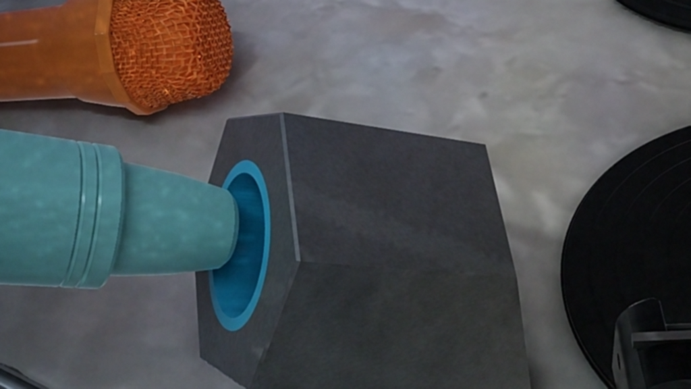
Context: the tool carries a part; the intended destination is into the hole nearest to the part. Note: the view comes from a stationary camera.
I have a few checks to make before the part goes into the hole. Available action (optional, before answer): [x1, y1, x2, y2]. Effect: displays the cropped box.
[0, 19, 370, 389]
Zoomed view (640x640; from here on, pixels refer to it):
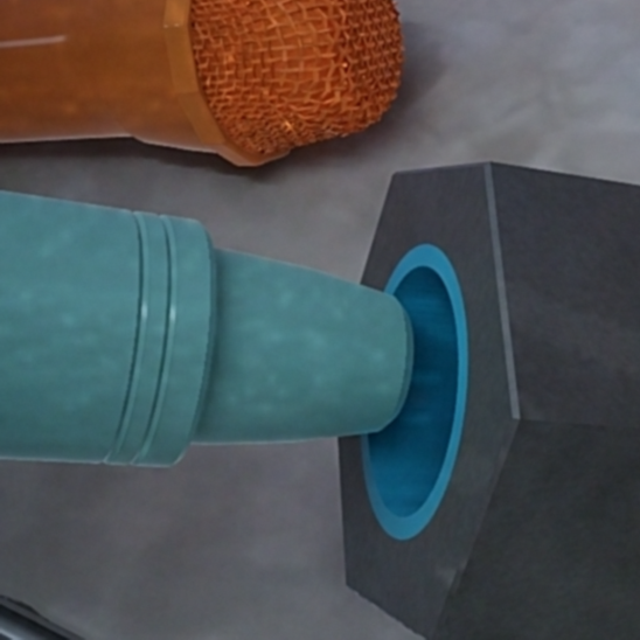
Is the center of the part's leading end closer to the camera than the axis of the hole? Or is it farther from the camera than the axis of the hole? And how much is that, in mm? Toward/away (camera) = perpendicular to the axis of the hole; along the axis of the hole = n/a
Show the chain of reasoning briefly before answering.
Leading end at (392, 364), hole at (409, 390)
Gap along the axis ≈ 1.8 mm
Pushed straight in, it lands at (406, 365)
Its miss has a component of 6.0 px farther from the camera
Scale that way ≈ 2.76 px/mm
Offset = 6.0 / 2.76 = 2.2 mm
Answer: Farther, 2.2 mm
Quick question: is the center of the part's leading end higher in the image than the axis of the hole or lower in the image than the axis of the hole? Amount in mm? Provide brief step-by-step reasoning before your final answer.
Leading end at (392, 364), hole at (409, 390)
Gap along the axis ≈ 1.8 mm
Pushed straight in, it lands at (406, 365)
Its miss has a component of 24.8 px up in the image
Scale that way ≈ 7.95 px/mm
Offset = 24.8 / 7.95 = 3.1 mm
Answer: Higher, 3.1 mm
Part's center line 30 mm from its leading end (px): (151, 339)
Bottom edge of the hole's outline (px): (398, 517)
